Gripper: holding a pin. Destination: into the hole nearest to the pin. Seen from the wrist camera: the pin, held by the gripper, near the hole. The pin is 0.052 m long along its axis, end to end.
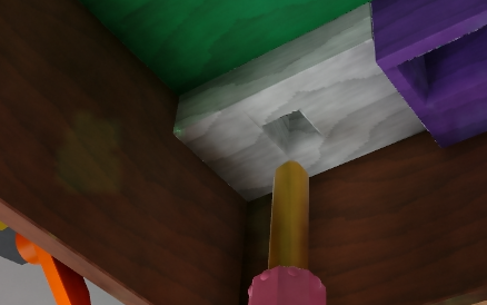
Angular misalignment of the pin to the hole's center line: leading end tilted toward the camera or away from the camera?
away
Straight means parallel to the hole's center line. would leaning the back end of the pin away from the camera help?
yes
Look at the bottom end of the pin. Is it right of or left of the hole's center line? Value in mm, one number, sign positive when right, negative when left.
0
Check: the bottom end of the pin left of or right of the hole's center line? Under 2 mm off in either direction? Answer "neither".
neither
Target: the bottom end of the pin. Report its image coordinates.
(291, 166)
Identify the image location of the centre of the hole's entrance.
(293, 132)
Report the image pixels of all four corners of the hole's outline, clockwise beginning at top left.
(262, 127), (299, 111), (323, 137), (287, 152)
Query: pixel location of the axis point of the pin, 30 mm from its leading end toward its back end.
(287, 294)
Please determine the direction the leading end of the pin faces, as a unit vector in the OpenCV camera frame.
[0.02, -0.60, 0.80]
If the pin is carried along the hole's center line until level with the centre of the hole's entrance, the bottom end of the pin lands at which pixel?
(292, 131)
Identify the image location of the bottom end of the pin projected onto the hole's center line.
(291, 167)
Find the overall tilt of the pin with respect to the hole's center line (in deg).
8.9°
